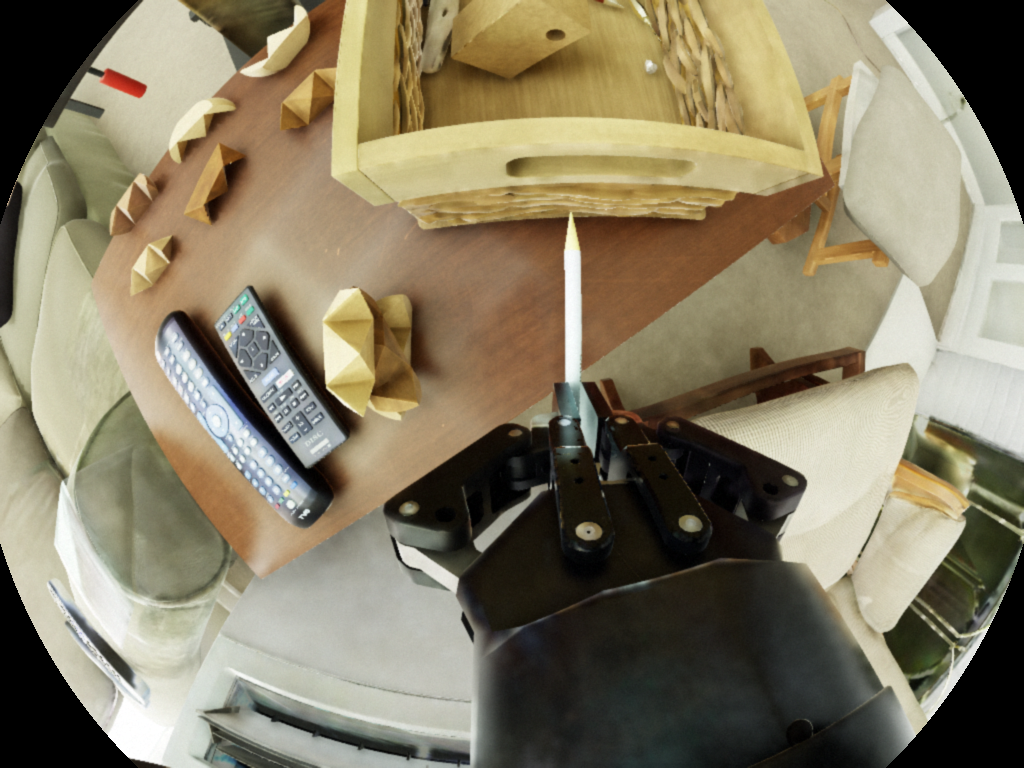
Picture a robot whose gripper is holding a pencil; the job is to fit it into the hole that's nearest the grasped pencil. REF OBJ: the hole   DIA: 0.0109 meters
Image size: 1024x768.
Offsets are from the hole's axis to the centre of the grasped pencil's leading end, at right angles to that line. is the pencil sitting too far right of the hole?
yes
